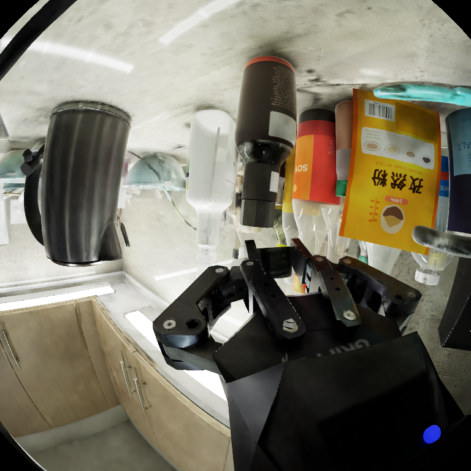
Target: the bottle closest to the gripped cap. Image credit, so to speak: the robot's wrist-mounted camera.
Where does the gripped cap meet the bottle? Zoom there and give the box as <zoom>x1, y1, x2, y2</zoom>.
<zoom>210, 200, 340, 330</zoom>
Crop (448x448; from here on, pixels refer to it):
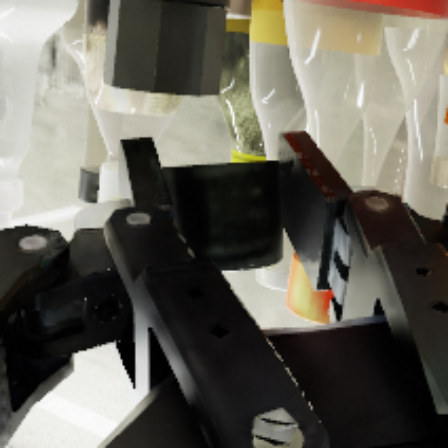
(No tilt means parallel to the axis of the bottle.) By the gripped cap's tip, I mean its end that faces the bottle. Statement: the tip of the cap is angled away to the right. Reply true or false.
false
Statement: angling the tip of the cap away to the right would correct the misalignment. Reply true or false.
true
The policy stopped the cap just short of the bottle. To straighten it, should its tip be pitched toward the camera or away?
Its tip should be pitched toward the camera.
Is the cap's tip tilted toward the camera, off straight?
No.
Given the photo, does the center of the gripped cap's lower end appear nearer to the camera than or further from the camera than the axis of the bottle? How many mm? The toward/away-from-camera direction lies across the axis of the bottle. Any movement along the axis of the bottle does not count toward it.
Unclear from this view: probably between 7.0 mm nearer and 16.0 mm further. I'd look again from closer, or from another side.
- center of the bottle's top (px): (160, 88)
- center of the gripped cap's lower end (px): (211, 164)
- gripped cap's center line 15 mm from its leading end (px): (215, 226)
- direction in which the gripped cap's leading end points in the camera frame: [-0.06, -1.00, 0.08]
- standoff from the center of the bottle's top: 16.6 mm
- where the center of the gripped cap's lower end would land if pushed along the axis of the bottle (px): (219, 96)
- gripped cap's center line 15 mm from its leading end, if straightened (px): (204, 224)
